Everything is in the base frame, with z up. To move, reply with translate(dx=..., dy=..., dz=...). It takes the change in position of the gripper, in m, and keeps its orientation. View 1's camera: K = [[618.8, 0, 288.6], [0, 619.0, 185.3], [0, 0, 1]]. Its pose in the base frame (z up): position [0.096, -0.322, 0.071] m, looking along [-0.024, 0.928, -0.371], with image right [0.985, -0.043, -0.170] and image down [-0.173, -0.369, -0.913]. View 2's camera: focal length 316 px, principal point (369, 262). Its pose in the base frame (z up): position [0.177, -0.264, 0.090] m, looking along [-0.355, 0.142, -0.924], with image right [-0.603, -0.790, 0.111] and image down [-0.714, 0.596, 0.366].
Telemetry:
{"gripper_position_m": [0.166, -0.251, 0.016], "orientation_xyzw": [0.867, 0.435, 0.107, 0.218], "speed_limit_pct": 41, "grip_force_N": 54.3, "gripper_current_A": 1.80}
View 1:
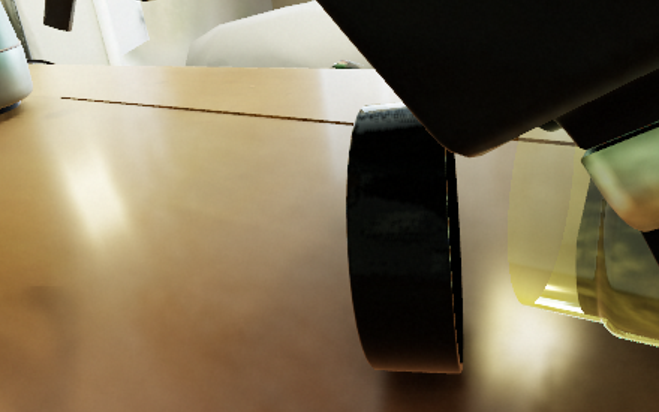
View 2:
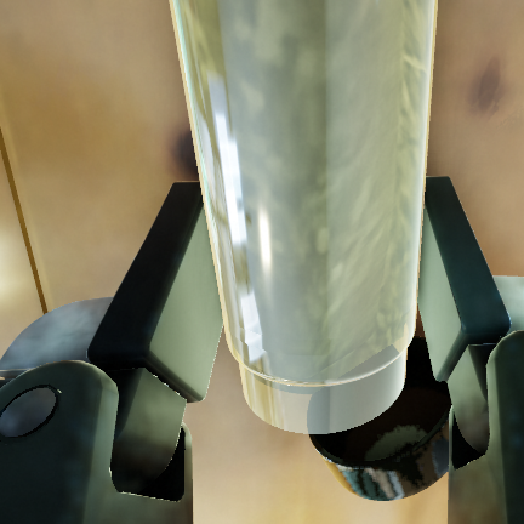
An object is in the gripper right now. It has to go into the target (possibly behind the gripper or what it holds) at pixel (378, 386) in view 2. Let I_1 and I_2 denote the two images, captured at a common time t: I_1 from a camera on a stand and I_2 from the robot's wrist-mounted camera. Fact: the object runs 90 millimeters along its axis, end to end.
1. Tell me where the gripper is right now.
[0.166, -0.251, 0.016]
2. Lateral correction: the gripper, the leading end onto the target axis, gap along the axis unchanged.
translate(dx=-0.003, dy=-0.009, dz=-0.003)
